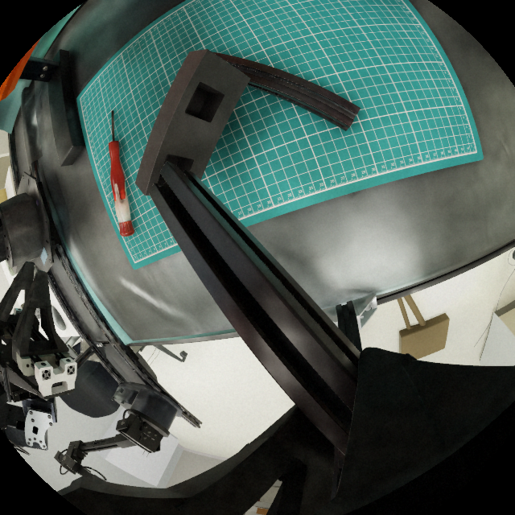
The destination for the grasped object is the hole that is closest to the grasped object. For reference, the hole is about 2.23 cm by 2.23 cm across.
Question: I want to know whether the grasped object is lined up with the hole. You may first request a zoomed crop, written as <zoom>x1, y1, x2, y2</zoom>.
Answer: <zoom>100, 90, 310, 300</zoom>
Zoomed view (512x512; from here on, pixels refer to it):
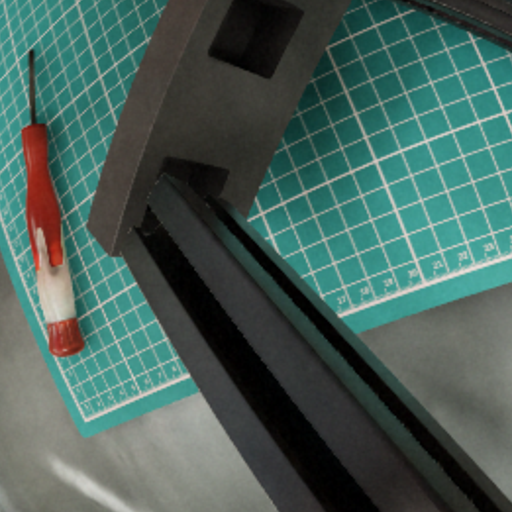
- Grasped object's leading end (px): [175, 226]
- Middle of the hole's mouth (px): [185, 199]
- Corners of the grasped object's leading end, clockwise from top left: [162, 172], [231, 202], [187, 272], [117, 252]
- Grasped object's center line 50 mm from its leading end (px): [286, 370]
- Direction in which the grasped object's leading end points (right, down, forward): [-0.60, -0.68, 0.41]
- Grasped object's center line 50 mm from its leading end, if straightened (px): [311, 348]
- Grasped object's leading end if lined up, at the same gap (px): [233, 237]
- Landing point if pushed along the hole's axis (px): [132, 187]

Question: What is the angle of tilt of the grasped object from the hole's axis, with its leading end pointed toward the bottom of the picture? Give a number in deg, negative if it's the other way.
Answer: -6

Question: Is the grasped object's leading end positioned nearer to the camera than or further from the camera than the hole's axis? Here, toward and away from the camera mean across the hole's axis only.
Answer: Nearer

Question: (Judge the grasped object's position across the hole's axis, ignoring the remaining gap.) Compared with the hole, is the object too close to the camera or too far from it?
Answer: Too close

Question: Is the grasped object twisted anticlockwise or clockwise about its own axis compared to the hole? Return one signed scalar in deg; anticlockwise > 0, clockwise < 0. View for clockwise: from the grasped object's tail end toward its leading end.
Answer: -10
